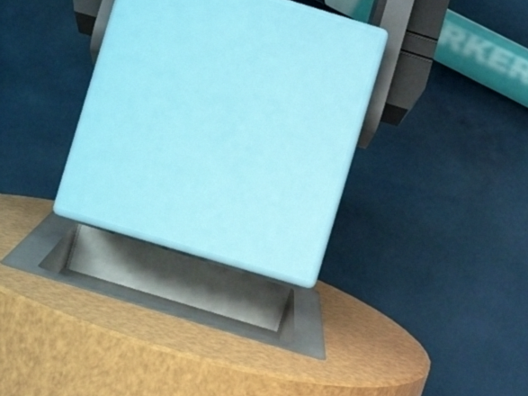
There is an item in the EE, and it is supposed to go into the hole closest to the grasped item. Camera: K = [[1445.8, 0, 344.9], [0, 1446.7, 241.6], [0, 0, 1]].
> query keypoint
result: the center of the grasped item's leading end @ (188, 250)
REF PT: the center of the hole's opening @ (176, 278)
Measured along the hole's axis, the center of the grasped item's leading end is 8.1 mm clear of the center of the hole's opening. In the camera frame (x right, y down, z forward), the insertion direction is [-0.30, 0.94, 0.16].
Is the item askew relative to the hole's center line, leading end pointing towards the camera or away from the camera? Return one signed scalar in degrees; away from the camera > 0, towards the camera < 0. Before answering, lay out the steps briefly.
If it were straight, the item would be seen about 79° from end-on
It's seen about 89° from end-on
Its back end leans 89 - 79 = 10° away from the camera, so its leading end points towards the camera
So: -10
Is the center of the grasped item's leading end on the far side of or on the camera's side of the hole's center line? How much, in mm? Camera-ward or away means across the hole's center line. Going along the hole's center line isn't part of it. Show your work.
Leading end at (188, 250), hole at (176, 278)
Gap along the axis ≈ 8.1 mm
Pushed straight in, it lands at (177, 288)
Its miss has a component of 9.6 px towards the camera
Scale that way ≈ 1.07 px/mm
Offset = 9.6 / 1.07 = 9.0 mm
So: 9.0 mm to the camera's side
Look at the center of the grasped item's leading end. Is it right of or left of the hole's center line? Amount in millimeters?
0.6 mm right
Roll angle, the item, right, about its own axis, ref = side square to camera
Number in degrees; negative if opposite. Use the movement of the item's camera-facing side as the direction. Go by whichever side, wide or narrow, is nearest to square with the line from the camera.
-2
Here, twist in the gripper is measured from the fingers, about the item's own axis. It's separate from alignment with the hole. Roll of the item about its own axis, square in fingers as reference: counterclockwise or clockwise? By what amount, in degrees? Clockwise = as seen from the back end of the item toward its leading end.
0°
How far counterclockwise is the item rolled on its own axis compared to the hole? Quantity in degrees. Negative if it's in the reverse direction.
-1
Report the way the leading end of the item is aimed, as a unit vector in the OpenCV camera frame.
[-0.28, 0.96, -0.02]
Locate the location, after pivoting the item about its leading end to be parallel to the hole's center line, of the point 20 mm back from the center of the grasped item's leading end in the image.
(217, 155)
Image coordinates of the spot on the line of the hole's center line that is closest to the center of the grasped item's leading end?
(188, 241)
